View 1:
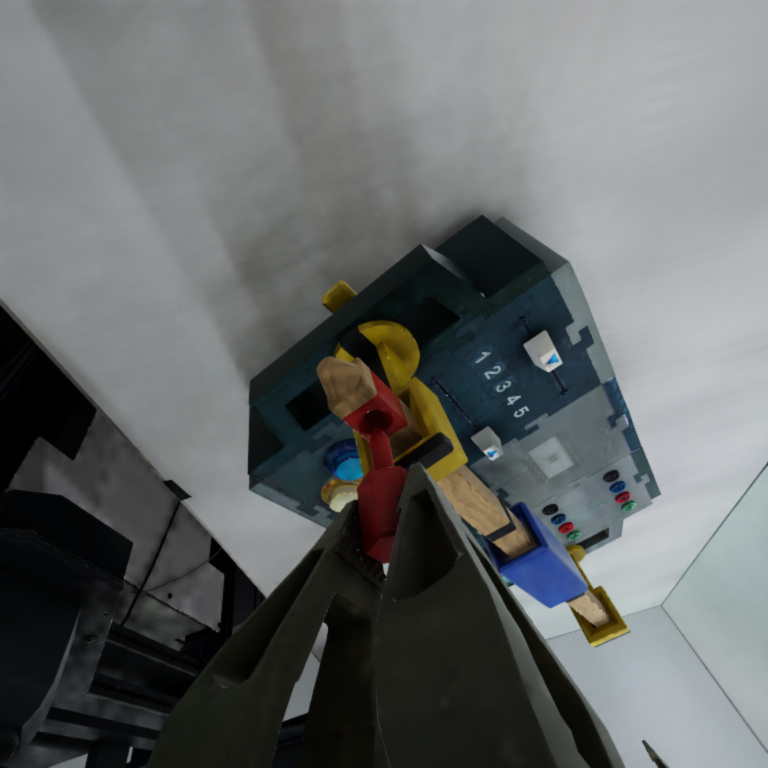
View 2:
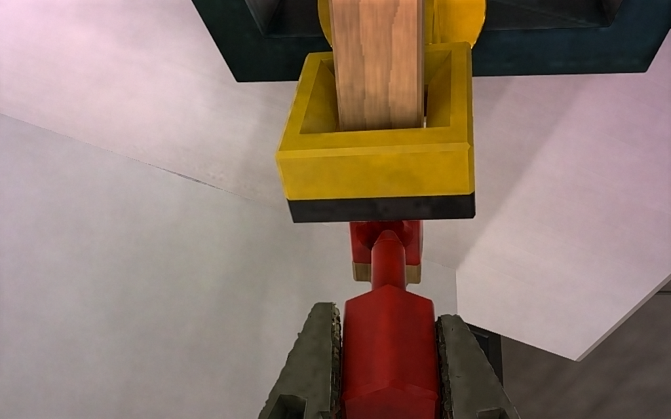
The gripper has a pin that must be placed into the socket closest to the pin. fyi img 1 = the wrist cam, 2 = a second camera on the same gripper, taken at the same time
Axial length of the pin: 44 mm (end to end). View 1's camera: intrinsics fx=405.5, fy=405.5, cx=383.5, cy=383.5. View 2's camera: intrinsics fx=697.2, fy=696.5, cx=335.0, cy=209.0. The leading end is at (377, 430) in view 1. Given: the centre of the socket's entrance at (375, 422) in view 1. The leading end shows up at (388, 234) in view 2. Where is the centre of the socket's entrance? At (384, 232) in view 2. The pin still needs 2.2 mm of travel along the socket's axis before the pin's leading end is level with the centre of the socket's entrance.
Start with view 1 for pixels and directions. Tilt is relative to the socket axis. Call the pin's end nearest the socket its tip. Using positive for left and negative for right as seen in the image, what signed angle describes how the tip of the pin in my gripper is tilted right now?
-5°
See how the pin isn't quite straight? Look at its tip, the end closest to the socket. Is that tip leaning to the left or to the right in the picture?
Right
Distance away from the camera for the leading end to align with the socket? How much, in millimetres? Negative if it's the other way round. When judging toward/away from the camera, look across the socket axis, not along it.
-2
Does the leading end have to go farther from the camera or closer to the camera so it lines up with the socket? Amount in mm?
Closer, 2 mm
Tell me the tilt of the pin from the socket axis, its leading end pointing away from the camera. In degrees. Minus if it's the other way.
-1
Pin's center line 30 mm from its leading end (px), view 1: (389, 504)
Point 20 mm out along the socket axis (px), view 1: (388, 465)
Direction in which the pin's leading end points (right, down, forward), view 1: [-0.14, -0.65, 0.74]
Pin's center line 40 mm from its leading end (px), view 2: (389, 394)
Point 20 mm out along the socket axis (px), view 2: (376, 301)
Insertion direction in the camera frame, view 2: [0.13, -0.66, 0.74]
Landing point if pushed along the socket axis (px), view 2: (388, 227)
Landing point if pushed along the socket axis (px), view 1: (376, 426)
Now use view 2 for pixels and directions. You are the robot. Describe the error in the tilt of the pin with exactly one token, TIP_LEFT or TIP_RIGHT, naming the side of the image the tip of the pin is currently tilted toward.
TIP_LEFT
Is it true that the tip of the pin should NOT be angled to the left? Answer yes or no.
yes
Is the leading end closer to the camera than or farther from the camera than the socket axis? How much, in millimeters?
Closer, 2 mm
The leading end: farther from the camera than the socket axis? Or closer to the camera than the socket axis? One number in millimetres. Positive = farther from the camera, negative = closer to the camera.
-2
